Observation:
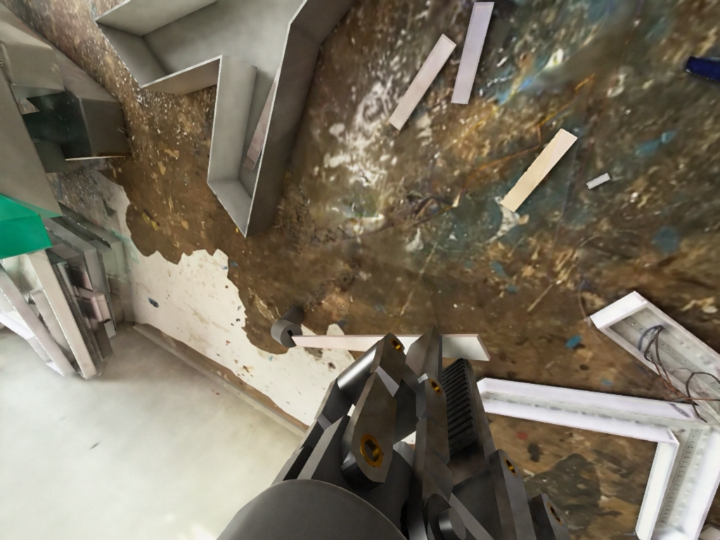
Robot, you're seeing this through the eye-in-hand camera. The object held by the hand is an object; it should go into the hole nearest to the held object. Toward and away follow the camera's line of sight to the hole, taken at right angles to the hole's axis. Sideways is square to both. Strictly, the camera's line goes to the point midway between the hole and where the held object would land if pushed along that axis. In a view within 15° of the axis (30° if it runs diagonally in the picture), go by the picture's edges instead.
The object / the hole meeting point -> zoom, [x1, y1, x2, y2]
[250, 280, 350, 380]
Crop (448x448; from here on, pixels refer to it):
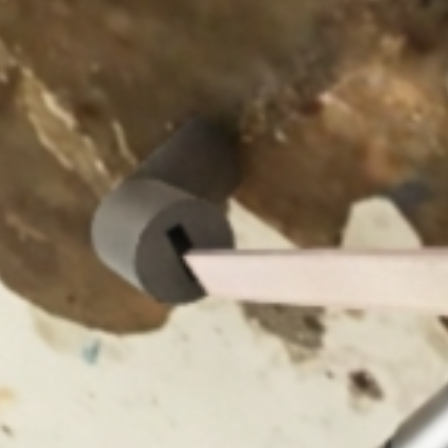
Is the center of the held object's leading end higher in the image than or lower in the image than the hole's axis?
lower
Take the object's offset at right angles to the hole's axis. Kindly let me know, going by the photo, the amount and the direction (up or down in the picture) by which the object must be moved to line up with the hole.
Up, 3 mm
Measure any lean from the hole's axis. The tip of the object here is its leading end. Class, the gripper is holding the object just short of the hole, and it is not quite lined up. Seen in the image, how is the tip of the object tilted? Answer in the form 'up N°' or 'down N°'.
down 10°
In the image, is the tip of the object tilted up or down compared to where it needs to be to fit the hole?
down
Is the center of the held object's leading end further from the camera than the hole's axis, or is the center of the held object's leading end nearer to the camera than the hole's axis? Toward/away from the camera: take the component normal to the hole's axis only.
further
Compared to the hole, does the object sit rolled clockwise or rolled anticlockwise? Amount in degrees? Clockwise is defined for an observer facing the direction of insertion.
anticlockwise, 4 degrees
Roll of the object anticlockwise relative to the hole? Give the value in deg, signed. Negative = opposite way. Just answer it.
+4
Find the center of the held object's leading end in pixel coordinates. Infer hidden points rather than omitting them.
[200, 273]
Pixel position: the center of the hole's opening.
[186, 252]
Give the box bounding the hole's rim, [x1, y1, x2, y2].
[165, 222, 206, 282]
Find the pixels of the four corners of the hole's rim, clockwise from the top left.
[165, 232], [180, 222], [206, 272], [191, 282]
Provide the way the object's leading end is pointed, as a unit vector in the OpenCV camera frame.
[-0.58, 0.20, 0.79]
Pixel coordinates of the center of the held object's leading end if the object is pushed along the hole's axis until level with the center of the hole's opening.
[188, 266]
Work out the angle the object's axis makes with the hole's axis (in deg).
11 degrees
